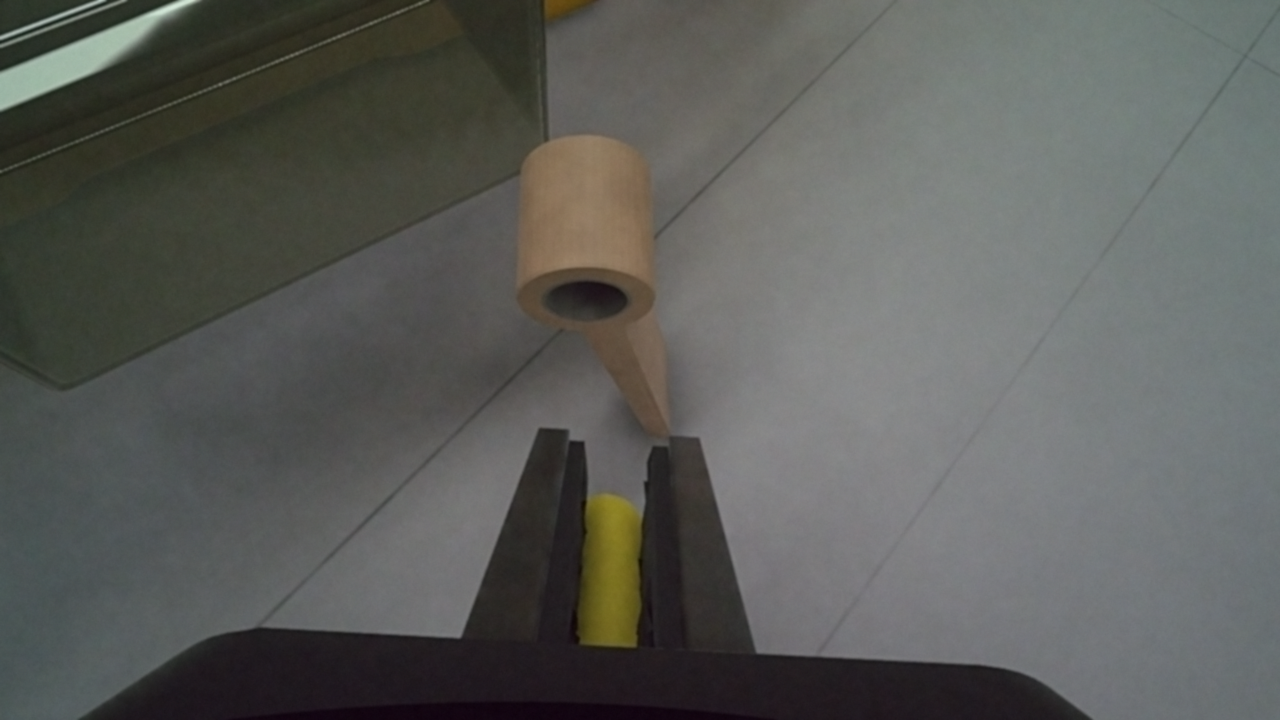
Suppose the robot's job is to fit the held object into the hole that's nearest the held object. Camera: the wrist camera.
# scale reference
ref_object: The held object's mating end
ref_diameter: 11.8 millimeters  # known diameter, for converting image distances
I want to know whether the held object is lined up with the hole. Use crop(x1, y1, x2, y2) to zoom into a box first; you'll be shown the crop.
crop(340, 110, 950, 720)
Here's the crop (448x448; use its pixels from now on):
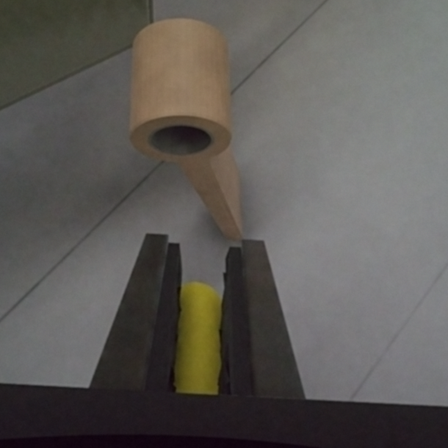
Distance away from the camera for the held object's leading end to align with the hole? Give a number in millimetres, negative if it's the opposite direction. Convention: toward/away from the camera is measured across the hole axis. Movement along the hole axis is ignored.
-1.6
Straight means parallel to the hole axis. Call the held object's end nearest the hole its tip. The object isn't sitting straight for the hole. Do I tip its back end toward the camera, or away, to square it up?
Away
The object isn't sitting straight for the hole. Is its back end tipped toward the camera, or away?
Toward
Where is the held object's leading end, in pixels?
(194, 284)
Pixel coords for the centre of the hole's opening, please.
(181, 140)
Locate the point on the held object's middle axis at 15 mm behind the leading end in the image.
(195, 363)
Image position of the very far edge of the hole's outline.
(181, 154)
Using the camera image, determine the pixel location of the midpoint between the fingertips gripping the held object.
(201, 301)
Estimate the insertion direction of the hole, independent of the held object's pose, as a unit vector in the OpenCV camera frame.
[-0.03, -0.92, 0.40]
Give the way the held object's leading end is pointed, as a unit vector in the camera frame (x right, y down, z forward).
[-0.04, -0.85, 0.53]
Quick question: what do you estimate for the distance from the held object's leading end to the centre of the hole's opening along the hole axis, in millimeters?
30.1 mm
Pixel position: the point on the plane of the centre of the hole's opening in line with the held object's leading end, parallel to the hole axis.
(192, 144)
